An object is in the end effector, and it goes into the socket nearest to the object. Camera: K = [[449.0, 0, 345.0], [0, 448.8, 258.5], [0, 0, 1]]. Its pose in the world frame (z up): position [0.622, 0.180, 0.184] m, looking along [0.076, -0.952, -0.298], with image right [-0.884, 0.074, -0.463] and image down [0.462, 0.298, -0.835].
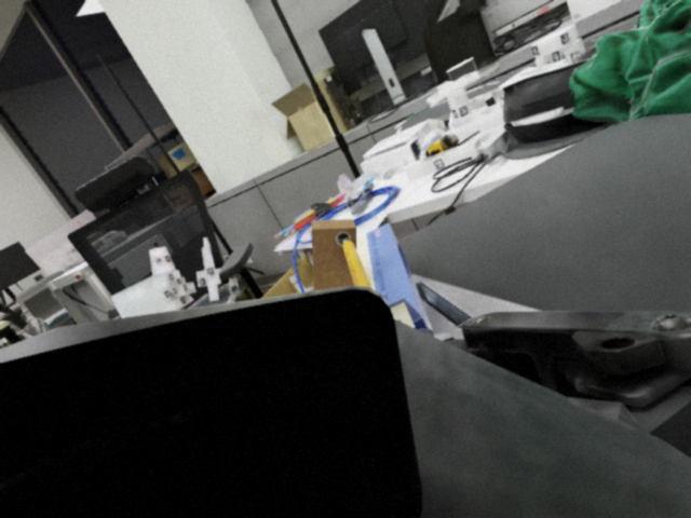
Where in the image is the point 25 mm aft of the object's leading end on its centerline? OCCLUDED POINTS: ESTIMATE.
(350, 251)
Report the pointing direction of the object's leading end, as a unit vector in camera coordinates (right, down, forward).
[-0.08, -0.27, 0.96]
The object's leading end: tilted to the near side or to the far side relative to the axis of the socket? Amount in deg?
1 degree to the far side
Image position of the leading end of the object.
(346, 241)
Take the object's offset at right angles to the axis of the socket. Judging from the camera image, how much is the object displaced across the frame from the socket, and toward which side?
1.8 mm toward the right
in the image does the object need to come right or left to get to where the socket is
left
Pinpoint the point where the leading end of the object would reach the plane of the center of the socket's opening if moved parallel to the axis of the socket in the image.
(346, 240)
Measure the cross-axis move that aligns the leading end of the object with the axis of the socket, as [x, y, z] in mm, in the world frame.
[1.4, 0.0, 2.1]
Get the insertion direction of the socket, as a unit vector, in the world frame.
[0.00, -1.00, 0.00]
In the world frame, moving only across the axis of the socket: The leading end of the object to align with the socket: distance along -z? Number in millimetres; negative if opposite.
-2.1
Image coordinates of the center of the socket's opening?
(343, 238)
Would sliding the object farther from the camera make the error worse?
Yes
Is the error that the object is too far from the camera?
Yes
